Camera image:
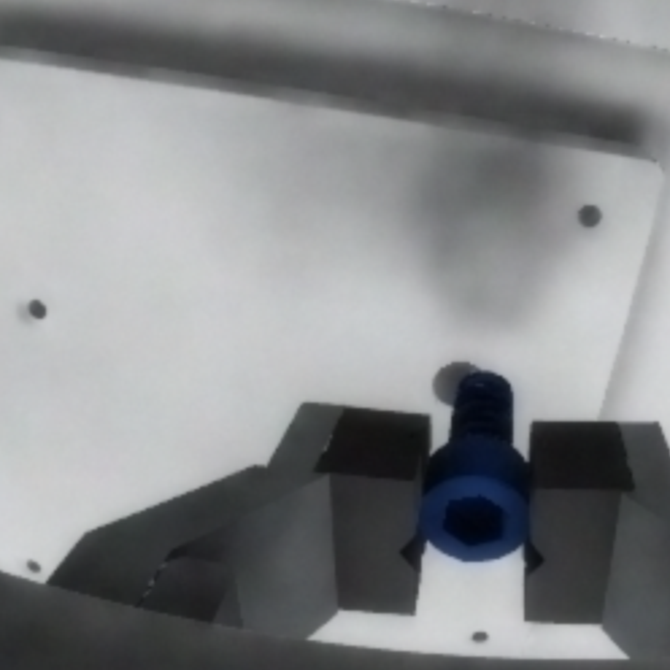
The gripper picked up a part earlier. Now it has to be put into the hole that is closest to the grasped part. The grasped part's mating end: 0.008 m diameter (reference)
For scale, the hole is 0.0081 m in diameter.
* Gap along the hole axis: 10.1 mm

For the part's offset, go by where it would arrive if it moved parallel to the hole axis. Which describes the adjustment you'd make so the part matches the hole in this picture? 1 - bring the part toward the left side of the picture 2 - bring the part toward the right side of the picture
1

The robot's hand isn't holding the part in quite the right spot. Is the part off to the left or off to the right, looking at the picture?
It's off to the right.

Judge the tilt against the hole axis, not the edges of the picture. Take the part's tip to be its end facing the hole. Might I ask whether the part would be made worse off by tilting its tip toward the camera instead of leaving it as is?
No

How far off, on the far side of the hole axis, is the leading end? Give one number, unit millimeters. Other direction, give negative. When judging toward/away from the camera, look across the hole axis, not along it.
-4.6
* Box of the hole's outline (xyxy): [433, 362, 486, 407]
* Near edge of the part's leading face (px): [481, 368]

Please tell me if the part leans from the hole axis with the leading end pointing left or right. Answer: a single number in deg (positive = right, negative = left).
6
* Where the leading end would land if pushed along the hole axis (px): [478, 357]
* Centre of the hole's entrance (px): [459, 385]
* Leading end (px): [484, 394]
